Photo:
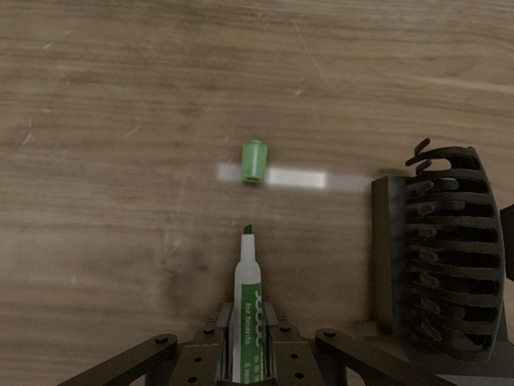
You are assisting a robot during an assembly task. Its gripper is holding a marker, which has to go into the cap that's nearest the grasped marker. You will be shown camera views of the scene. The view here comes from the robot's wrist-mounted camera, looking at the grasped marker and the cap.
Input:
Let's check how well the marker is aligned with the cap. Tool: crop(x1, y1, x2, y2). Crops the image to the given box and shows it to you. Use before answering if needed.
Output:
crop(180, 140, 320, 280)
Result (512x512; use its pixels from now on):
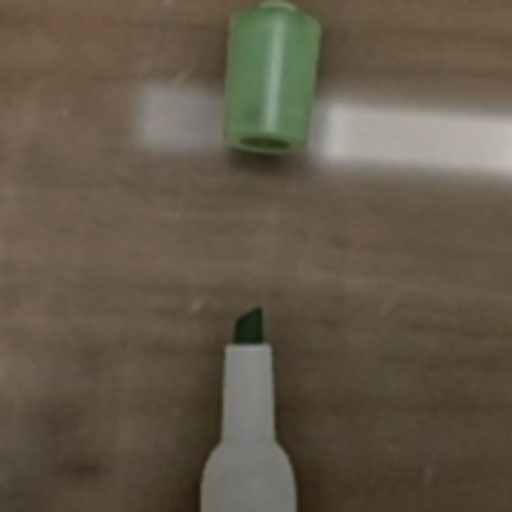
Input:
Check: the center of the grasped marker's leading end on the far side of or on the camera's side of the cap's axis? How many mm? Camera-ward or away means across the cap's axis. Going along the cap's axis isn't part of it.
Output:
camera's side, 0.3 mm
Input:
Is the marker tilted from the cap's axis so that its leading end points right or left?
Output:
left
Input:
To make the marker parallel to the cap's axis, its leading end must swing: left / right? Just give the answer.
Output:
right
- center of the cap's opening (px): [265, 143]
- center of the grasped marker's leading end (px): [253, 307]
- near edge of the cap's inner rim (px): [265, 137]
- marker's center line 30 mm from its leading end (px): [253, 484]
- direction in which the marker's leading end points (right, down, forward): [-0.01, -0.99, 0.16]
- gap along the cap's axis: 29.7 mm
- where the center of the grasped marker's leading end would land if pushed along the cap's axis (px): [267, 143]
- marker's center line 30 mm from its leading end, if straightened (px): [237, 484]
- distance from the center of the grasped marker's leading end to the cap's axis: 0.5 mm
